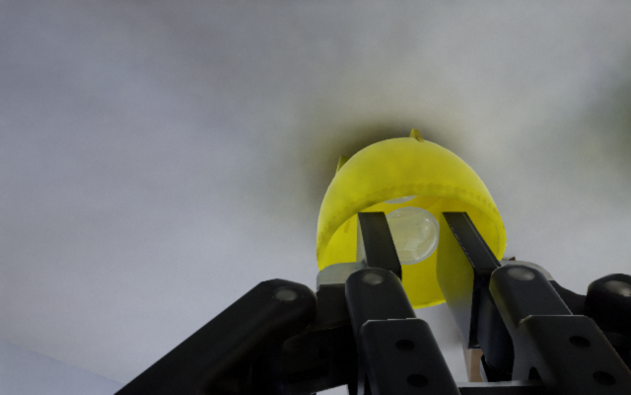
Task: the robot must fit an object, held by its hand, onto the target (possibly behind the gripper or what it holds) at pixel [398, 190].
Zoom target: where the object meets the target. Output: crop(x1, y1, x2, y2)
crop(310, 100, 480, 270)
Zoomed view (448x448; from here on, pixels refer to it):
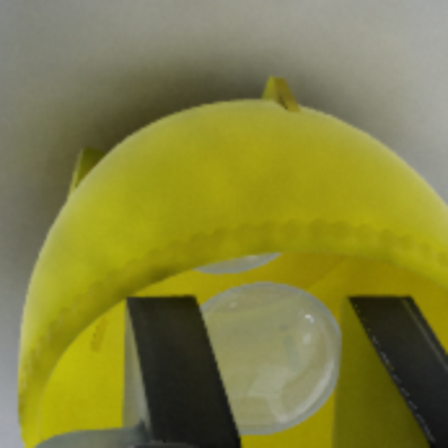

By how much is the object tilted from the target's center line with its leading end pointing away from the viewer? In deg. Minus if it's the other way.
+8

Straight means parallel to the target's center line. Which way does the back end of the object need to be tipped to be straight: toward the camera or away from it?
The back end needs to be tipped away from the camera.

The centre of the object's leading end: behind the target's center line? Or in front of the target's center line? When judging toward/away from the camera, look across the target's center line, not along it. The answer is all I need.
In front

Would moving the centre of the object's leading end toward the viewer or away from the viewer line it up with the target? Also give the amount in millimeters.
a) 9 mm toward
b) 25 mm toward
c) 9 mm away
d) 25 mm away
c

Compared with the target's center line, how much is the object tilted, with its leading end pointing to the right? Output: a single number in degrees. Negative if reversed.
-2
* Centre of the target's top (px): [233, 239]
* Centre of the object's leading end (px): [253, 345]
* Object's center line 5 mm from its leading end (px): [260, 375]
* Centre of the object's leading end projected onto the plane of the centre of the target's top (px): [223, 188]
